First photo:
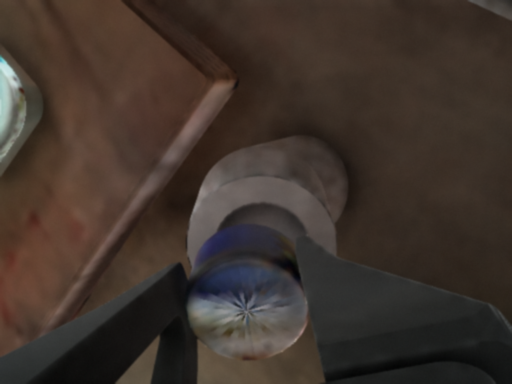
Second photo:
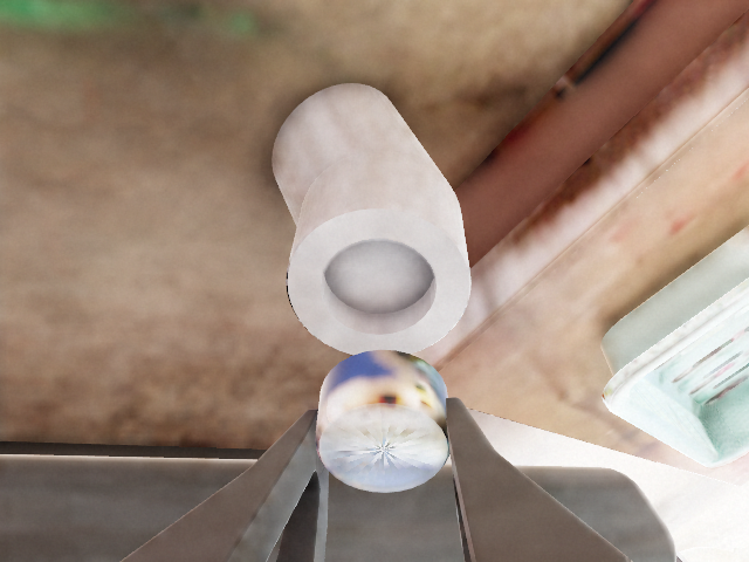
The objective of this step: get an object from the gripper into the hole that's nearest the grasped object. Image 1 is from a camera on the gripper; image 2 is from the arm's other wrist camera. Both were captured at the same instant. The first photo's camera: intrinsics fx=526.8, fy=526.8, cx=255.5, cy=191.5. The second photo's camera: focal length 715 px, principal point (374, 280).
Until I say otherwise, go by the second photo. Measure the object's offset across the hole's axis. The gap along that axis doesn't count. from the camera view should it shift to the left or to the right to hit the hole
to the left
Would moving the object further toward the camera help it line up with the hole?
Yes
